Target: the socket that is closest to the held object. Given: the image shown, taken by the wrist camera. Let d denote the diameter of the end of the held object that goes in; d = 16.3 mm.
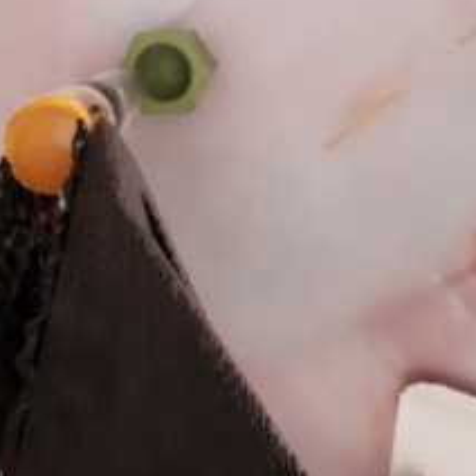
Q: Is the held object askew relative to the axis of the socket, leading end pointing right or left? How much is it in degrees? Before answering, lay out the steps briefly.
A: Leading end at (118, 94)
50 mm back along its center line: (88, 116)
If it were straight, that would be at (64, 118)
The difference has a component of 23.3 px right
At about 3.93 px/mm, that's 23.3 / 3.93 = 5.9 mm
Its rear end leans asin(5.9 / 50) = 7° that way, so its leading end points left
Final answer: Left, 7°
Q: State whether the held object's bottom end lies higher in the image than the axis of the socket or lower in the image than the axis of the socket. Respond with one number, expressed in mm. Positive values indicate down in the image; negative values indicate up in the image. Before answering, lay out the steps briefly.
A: Leading end at (118, 94), socket at (162, 72)
Gap along the axis ≈ 15.9 mm
Pushed straight in, it lands at (130, 89)
Its miss has a component of 17.9 px down in the image
Scale that way ≈ 2.92 px/mm
Offset = 17.9 / 2.92 = 6.1 mm
Final answer: 6.1
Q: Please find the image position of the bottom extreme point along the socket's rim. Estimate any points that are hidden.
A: (162, 102)
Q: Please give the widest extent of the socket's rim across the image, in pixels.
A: 61 px
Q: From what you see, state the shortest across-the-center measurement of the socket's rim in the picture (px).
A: 57 px
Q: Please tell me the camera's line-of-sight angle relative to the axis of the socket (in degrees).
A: 12°
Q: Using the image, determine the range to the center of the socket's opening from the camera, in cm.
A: 20.0 cm
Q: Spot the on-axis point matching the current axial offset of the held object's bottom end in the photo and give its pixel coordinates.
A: (153, 76)
